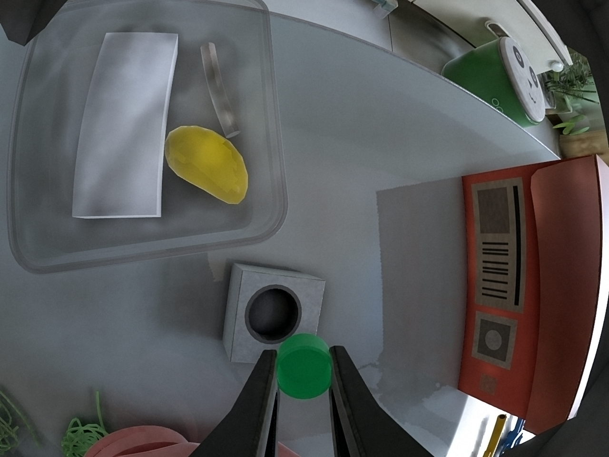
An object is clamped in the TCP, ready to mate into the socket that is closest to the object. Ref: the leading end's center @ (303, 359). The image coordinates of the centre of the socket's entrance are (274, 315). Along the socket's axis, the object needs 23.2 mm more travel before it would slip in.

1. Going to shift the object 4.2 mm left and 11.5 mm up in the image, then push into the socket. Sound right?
No. Swing the object's tail end 22.0 deg right, pivoting on its leading end. Then make that move, and slide it straight in.
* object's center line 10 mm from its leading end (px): (304, 371)
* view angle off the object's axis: 26.6 deg
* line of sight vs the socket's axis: 23.8 deg
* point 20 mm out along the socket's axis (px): (290, 329)
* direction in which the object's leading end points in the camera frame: [-0.02, 0.00, 1.00]
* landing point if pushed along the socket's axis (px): (283, 338)
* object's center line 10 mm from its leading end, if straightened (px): (315, 370)
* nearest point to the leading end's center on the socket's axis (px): (293, 332)
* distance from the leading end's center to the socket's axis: 12.3 mm
